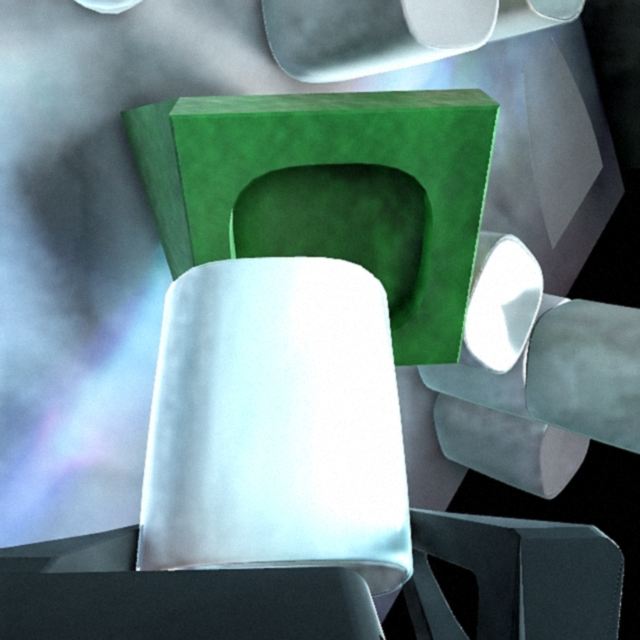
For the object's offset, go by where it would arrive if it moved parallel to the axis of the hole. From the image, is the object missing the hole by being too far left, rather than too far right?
Yes
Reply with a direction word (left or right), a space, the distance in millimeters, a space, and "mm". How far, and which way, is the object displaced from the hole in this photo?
left 21.1 mm
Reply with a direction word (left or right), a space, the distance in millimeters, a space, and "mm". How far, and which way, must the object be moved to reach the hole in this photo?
right 21.1 mm
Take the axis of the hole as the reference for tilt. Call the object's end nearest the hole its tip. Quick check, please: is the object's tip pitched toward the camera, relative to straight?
Yes
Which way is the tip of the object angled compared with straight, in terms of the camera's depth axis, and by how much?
Toward the camera, 22°
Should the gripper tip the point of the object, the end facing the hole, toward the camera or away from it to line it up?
Away from it
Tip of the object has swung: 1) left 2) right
2
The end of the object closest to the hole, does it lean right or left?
It leans right.
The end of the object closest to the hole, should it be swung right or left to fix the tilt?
It should be swung left.
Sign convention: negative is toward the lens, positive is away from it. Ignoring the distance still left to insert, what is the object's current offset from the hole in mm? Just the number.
10.4
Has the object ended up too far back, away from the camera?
Yes
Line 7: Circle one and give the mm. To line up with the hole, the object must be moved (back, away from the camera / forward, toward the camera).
Forward, toward the camera, 10.4 mm
